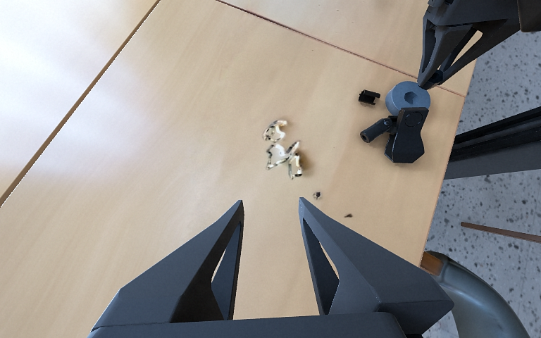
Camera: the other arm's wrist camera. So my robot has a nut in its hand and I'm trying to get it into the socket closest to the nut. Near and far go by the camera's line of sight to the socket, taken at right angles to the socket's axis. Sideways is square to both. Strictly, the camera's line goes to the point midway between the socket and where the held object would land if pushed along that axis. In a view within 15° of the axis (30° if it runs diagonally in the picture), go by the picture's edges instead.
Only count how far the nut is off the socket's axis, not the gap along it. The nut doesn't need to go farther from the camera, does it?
Yes, it does.
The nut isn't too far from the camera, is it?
No, it isn't.
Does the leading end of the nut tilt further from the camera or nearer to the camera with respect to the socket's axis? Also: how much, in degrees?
13 deg further
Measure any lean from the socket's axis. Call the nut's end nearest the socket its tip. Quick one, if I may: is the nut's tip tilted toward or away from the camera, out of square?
Away
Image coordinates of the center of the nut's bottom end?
[426, 83]
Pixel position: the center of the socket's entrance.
[411, 97]
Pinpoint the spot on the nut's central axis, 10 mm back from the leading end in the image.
[431, 78]
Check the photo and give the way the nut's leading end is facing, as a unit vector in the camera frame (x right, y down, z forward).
[0.24, 0.12, 0.96]
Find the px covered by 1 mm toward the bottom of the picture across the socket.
0.6
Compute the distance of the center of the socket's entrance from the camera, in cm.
36.4 cm
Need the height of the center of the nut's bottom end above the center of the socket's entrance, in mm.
31
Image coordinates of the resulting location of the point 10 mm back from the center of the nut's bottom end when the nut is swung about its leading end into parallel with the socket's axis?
[433, 78]
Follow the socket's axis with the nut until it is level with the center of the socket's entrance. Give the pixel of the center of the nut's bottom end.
[408, 97]
